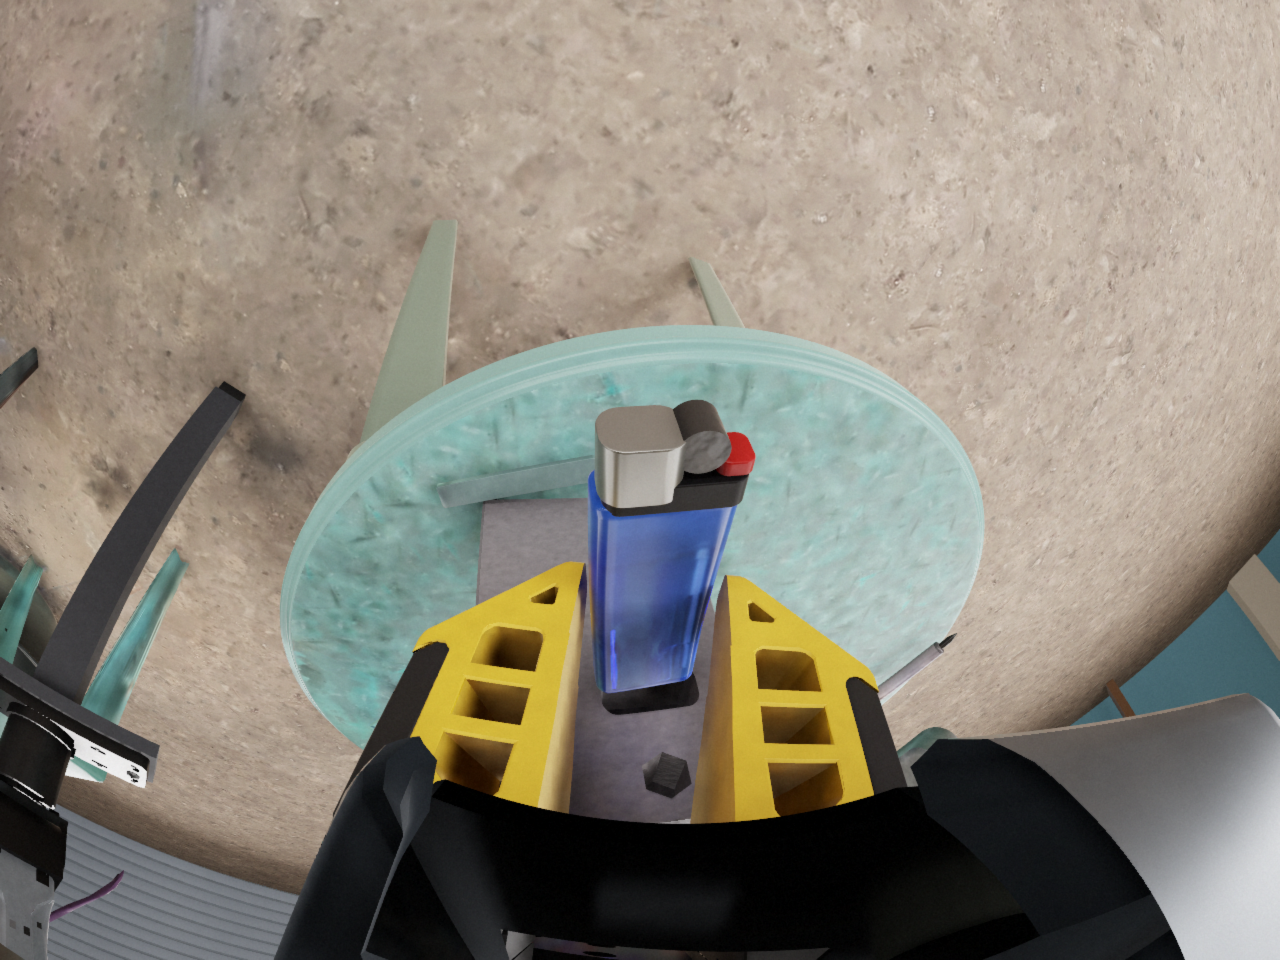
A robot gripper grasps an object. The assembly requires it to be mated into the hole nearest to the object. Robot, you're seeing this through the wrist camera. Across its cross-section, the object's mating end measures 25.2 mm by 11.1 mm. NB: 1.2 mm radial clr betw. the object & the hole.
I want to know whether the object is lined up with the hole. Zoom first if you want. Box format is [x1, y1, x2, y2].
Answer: [360, 370, 850, 860]
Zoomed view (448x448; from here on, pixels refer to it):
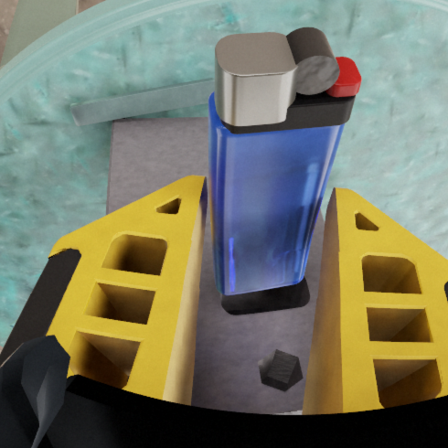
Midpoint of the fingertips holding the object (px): [269, 189]
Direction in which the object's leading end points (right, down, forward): [-0.06, 0.71, 0.70]
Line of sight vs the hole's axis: 32°

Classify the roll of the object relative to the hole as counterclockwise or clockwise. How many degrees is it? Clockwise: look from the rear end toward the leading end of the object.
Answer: 1° counterclockwise

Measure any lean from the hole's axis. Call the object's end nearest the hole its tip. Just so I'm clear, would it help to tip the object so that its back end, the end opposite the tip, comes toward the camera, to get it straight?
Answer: No
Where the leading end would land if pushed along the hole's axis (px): [253, 301]

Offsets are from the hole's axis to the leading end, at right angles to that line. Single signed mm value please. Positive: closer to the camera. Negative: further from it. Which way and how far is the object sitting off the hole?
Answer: 3.5

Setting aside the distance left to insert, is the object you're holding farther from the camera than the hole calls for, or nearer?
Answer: Nearer
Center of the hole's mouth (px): [265, 293]

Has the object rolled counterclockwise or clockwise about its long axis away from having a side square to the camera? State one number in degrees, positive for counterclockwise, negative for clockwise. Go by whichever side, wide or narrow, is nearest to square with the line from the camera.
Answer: 18
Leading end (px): [258, 274]
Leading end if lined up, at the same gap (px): [271, 266]
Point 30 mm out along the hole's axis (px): [277, 234]

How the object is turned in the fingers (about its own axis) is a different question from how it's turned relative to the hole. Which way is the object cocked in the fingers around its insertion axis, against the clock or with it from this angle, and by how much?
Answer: Against the clock, 14°

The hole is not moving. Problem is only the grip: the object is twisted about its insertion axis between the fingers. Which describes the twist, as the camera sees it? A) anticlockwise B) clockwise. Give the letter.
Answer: A
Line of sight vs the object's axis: 26°
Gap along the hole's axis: 15.1 mm

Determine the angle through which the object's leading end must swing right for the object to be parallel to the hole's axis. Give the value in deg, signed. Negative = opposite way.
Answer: -1
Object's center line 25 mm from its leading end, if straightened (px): [269, 218]
